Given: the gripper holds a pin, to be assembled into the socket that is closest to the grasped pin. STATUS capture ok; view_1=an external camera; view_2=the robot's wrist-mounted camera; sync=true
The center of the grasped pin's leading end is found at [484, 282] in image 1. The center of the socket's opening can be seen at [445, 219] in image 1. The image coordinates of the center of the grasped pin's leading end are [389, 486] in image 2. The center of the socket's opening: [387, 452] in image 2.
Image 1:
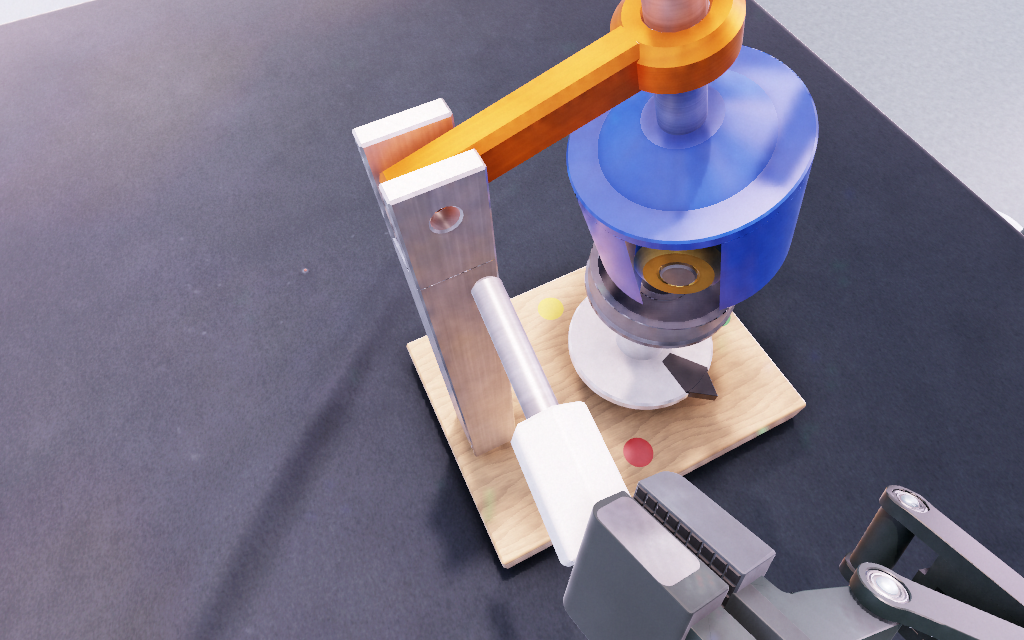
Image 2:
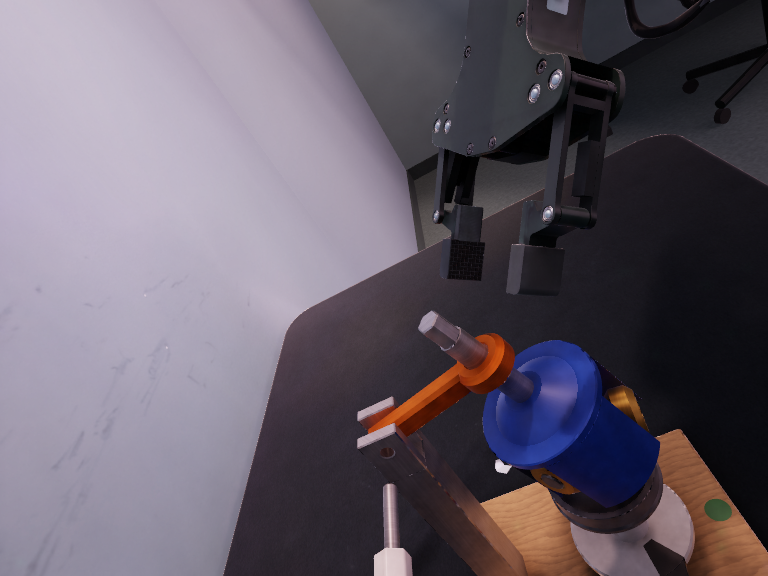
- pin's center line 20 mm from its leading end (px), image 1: [526, 376]
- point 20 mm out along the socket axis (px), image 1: [486, 294]
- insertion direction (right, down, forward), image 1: [-0.43, -0.78, 0.46]
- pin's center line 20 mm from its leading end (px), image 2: [391, 533]
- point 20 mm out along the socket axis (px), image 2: [388, 491]
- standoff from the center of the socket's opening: 17.6 mm
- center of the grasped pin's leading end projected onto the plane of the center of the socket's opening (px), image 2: [388, 452]
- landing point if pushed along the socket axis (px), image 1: [449, 217]
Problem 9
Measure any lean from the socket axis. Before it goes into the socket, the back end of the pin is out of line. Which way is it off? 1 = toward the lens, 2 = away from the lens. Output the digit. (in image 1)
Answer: 2
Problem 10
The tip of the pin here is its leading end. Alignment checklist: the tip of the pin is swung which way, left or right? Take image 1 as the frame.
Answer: right
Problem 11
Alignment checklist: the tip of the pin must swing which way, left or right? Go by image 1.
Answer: left
